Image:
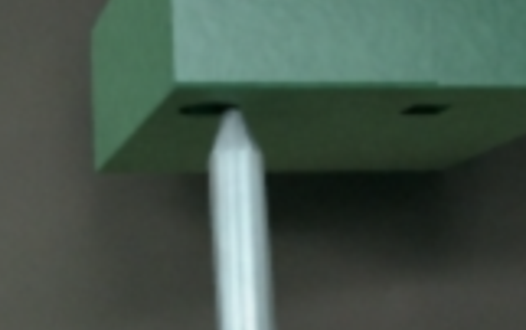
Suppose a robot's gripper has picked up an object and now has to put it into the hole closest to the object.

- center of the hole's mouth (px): (209, 109)
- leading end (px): (232, 111)
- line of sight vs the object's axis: 68.7 deg
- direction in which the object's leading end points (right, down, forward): [-0.04, -0.90, 0.42]
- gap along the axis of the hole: 2 mm
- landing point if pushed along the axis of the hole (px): (231, 100)
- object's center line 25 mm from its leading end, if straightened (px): (242, 293)

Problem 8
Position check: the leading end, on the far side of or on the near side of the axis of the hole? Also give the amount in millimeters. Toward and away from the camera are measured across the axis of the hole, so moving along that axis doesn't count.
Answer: Can't tell exactly from this view: somewhere between 14 mm to the near side and 4 mm to the near side. A closer look or another angle would help.
